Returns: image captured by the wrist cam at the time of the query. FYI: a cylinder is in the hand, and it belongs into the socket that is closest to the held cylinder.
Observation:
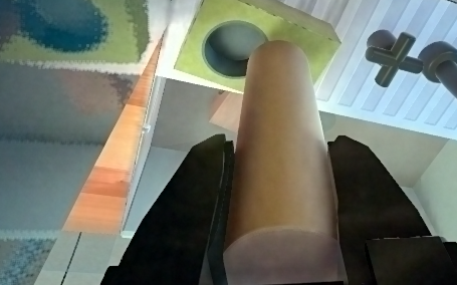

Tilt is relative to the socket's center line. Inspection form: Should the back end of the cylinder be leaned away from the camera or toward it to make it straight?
The back end should be leaned 4° away from the camera.
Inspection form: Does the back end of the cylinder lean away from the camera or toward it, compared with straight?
The back end leans 4° toward the camera.
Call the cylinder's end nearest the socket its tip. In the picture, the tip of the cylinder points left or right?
right
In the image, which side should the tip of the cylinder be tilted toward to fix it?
Left
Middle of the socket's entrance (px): (236, 51)
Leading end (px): (278, 67)
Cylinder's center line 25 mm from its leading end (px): (279, 98)
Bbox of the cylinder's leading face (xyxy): [247, 40, 308, 93]
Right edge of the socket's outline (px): (267, 48)
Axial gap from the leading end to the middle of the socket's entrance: 18 mm
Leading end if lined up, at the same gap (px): (235, 70)
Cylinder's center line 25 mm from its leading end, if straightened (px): (284, 101)
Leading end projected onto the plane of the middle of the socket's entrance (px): (274, 48)
